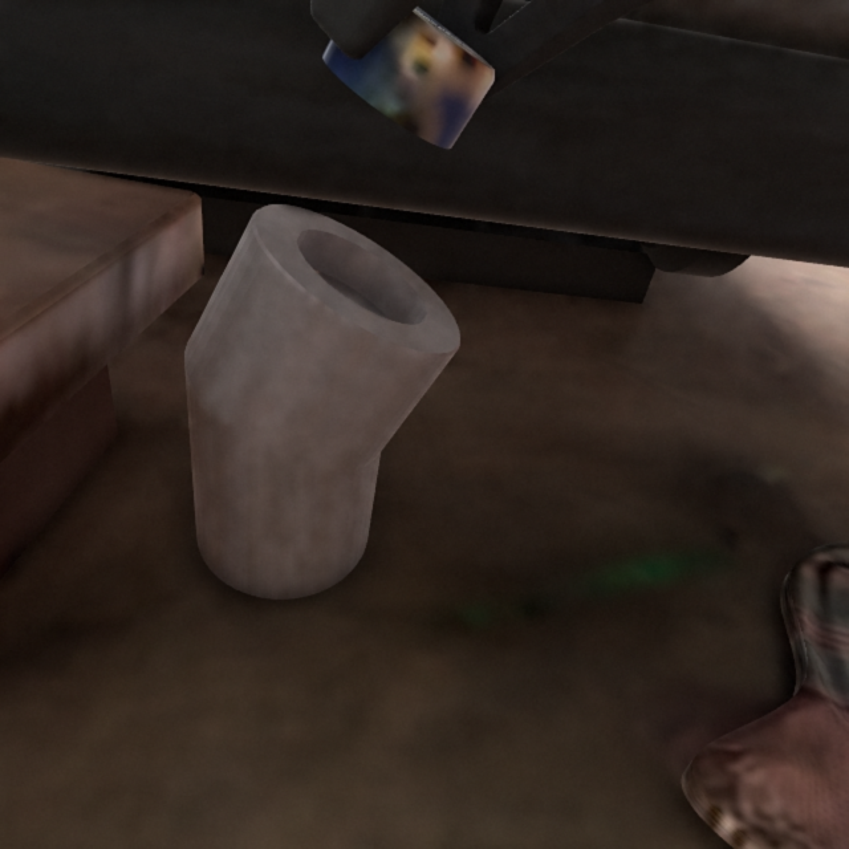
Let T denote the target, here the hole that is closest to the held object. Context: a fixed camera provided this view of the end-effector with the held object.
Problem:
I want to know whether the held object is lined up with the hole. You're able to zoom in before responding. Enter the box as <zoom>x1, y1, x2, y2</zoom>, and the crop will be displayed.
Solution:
<zoom>50, 0, 560, 510</zoom>
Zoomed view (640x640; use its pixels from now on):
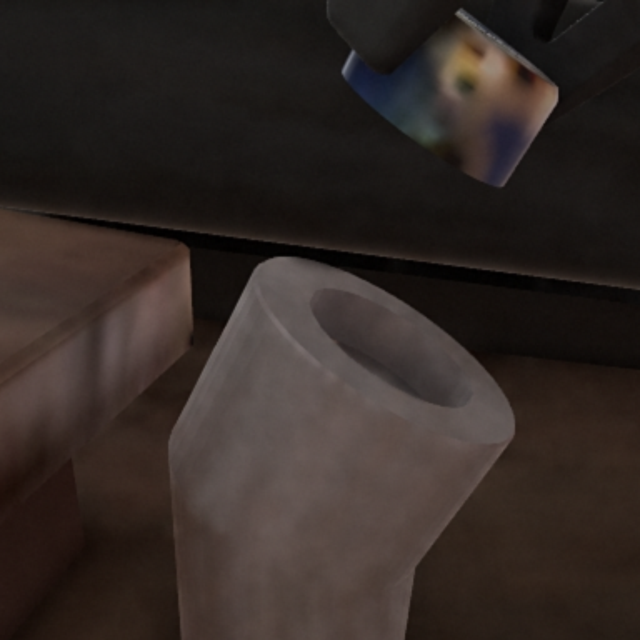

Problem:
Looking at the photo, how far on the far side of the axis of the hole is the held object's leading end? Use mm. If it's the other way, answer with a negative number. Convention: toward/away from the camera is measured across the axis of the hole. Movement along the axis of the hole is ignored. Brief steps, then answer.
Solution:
Leading end at (426, 128), hole at (394, 346)
Gap along the axis ≈ 29.3 mm
Pushed straight in, it lands at (337, 283)
Its miss has a component of 21.7 px further from the camera
Scale that way ≈ 1.89 px/mm
Offset = 21.7 / 1.89 = 11.5 mm
So: +11.5

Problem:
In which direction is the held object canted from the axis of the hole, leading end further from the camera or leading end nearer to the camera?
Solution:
Further
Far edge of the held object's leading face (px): (436, 118)
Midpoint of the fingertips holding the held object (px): (426, 90)
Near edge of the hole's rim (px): (380, 379)
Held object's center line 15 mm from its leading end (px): (478, 35)
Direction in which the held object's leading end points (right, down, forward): [-0.55, 0.69, 0.48]
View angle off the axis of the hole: 71°
